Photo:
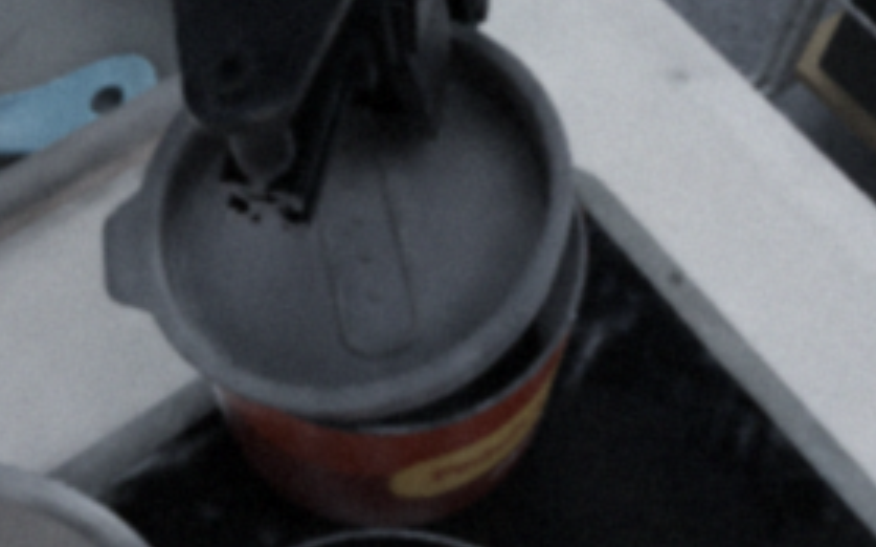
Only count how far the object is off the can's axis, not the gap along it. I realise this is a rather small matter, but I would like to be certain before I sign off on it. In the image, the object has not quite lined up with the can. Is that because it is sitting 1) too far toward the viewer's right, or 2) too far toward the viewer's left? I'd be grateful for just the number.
2

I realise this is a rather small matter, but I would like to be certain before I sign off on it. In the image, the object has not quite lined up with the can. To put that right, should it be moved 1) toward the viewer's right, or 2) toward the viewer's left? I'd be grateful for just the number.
1

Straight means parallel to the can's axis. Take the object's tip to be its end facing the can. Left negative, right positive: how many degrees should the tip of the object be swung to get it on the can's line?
-13°

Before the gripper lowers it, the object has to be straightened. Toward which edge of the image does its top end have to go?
Right

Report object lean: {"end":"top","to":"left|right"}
{"end":"top","to":"left"}

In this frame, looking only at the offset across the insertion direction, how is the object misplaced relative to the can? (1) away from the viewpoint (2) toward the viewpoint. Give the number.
2

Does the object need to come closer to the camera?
No.

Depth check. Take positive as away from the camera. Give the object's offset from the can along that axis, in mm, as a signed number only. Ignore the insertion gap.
-2.9
